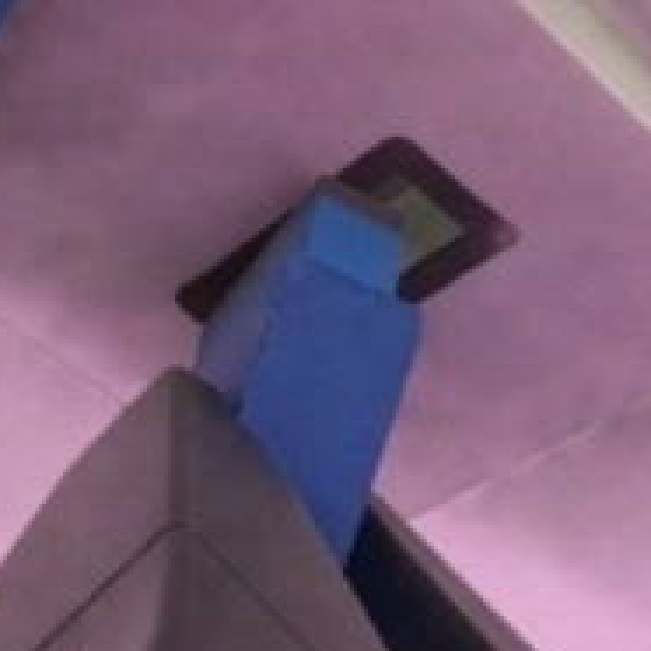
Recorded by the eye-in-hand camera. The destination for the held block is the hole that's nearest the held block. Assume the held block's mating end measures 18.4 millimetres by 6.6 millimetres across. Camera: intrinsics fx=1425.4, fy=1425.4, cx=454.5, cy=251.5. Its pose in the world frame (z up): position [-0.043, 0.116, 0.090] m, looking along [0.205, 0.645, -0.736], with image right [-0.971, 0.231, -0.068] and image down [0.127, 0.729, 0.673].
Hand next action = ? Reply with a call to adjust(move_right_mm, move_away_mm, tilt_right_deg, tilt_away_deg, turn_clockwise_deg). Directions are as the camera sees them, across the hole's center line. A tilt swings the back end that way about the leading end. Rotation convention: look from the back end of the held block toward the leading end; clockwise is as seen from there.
adjust(2.6, 0.3, 0, 0, 15)
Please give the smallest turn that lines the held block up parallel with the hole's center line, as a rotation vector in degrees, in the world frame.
[0, 0, 0]
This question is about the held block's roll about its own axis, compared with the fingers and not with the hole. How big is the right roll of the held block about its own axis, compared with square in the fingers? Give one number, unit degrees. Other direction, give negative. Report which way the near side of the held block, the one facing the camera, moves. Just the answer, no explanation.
-13.4
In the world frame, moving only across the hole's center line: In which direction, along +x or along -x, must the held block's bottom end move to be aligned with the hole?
-x
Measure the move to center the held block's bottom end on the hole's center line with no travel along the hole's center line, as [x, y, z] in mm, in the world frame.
[-2.3, 1.4, 0.0]
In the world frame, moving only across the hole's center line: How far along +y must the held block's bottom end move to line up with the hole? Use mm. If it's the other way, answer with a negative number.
1
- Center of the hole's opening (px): (338, 269)
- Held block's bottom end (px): (300, 273)
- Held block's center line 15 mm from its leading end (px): (266, 436)
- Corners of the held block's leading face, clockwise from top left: (322, 171), (406, 215), (281, 363), (203, 327)
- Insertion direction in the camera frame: [0.07, -0.67, 0.74]
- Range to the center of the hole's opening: 10.3 cm
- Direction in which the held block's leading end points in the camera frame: [0.06, -0.68, 0.73]
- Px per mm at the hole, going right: 13.9
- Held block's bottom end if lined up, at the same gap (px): (336, 284)
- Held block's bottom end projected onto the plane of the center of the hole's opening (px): (303, 259)
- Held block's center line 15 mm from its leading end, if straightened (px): (265, 436)
